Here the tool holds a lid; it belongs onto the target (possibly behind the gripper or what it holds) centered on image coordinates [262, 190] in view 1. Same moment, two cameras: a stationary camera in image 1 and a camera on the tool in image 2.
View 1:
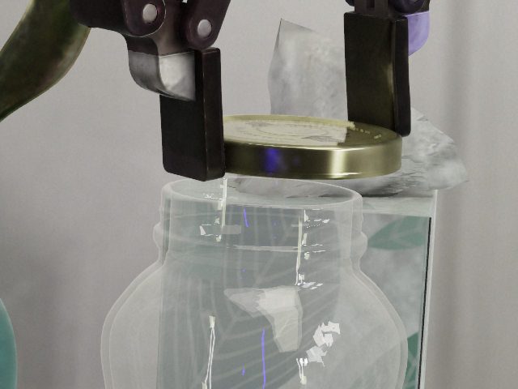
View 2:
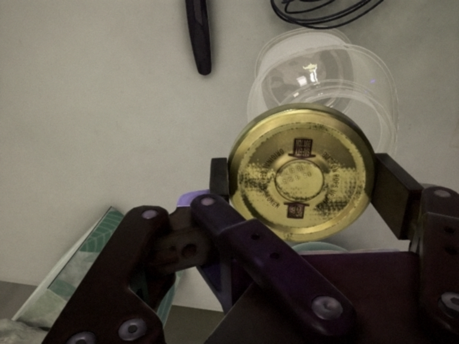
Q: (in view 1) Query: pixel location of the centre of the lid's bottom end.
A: x=289, y=161

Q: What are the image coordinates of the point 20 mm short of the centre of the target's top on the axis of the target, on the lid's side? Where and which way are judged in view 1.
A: x=265, y=121

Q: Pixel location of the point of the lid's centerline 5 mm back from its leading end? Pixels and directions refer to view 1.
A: x=290, y=144

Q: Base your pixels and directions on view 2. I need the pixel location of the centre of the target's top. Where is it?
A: x=332, y=153

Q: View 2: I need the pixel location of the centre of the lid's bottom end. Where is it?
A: x=298, y=172

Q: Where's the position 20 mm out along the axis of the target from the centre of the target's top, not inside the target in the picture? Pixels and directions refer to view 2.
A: x=339, y=172

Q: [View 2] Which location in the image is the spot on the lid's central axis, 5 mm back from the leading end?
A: x=299, y=177

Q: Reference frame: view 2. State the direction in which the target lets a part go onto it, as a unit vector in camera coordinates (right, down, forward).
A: [0.11, -0.45, 0.89]

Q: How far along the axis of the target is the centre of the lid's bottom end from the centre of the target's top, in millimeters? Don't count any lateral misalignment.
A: 6.9 mm

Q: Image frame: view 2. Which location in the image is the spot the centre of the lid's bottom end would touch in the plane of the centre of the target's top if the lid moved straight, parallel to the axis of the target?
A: x=297, y=166

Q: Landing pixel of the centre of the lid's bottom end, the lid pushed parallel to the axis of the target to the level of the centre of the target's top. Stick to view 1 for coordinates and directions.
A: x=288, y=184

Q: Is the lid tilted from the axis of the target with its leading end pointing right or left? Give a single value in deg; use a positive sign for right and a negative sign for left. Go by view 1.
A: -0.2

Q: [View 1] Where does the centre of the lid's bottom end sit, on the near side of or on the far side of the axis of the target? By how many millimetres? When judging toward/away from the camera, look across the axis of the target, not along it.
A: far side, 15.5 mm

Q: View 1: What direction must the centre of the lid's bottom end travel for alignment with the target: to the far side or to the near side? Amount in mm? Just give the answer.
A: near side, 15.5 mm

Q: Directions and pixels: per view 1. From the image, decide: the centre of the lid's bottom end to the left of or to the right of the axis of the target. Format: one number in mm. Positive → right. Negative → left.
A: 7.4

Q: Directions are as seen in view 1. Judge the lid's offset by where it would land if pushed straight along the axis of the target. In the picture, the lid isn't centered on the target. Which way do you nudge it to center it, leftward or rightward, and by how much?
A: Leftward, 7.4 mm

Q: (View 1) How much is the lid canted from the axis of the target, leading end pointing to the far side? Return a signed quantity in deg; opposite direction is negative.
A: 1.4

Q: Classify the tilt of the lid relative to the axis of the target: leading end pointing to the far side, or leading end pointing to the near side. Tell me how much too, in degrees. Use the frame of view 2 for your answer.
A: far side, 0.9°
